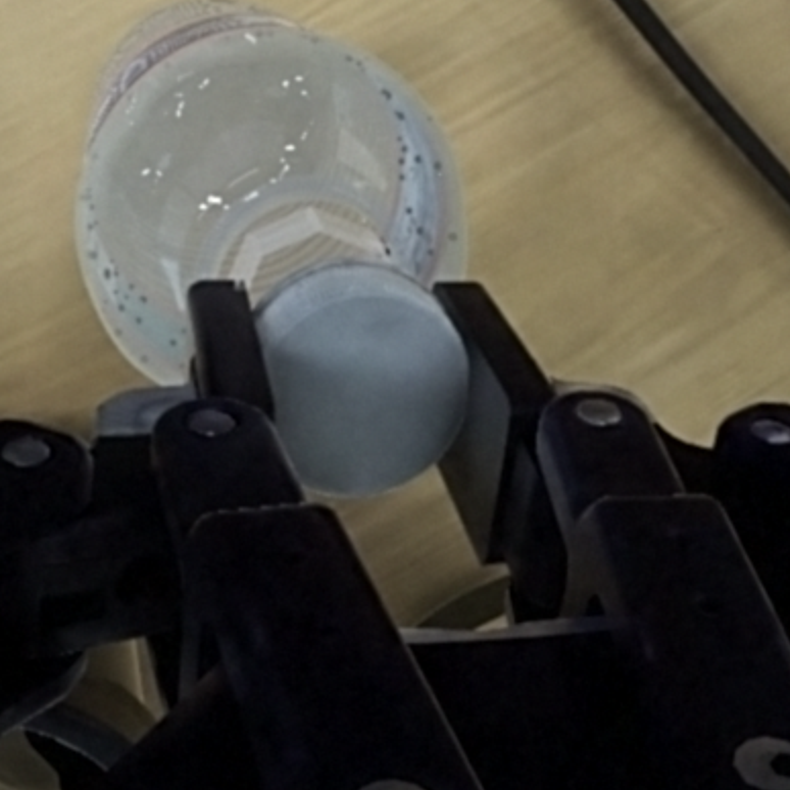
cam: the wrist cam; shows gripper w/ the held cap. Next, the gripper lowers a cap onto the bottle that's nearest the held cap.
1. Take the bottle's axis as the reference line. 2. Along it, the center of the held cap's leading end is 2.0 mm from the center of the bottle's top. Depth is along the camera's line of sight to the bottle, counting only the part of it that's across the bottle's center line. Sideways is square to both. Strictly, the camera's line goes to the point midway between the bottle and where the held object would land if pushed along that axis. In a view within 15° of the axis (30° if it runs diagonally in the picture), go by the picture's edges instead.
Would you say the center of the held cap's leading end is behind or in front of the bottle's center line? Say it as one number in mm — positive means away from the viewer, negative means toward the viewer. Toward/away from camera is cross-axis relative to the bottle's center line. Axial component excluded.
7.6

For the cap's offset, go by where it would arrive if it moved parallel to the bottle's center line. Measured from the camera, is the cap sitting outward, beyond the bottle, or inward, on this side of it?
Outward

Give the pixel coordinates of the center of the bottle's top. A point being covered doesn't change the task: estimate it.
(318, 310)

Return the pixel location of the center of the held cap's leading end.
(344, 364)

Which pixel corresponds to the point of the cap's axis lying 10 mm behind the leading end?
(359, 391)

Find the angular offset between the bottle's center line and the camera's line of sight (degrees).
19

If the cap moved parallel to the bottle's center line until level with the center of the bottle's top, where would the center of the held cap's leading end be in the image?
(342, 359)

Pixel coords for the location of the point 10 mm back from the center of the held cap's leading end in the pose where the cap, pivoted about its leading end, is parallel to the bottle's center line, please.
(359, 391)
